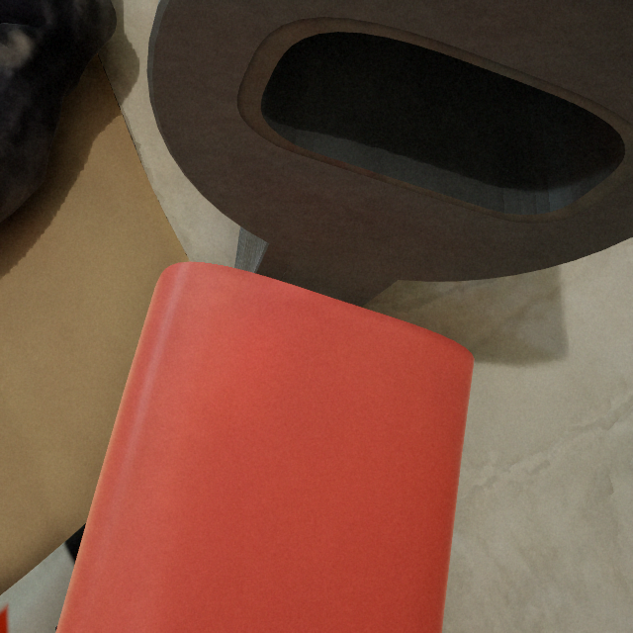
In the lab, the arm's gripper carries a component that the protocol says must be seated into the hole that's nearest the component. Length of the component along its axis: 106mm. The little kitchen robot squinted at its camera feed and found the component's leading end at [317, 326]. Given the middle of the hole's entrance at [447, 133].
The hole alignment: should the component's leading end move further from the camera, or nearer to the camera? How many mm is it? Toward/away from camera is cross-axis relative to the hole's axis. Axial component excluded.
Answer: nearer, 18.4 mm
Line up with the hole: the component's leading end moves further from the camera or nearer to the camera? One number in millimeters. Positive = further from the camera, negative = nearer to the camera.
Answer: -18.4
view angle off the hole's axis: 48°
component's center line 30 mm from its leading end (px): [270, 565]
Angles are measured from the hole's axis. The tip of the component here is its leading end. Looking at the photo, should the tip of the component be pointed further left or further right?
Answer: It should be pointed further left.
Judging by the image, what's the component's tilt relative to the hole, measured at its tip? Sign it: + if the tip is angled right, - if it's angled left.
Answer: 6°
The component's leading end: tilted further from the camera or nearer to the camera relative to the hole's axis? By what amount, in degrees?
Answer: further, 1°
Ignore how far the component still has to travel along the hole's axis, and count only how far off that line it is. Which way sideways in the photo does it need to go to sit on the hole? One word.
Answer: right
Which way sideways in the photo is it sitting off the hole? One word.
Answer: left
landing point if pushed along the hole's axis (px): [325, 222]
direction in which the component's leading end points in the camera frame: [0.17, -0.87, 0.46]
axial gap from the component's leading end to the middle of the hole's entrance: 16.3 mm
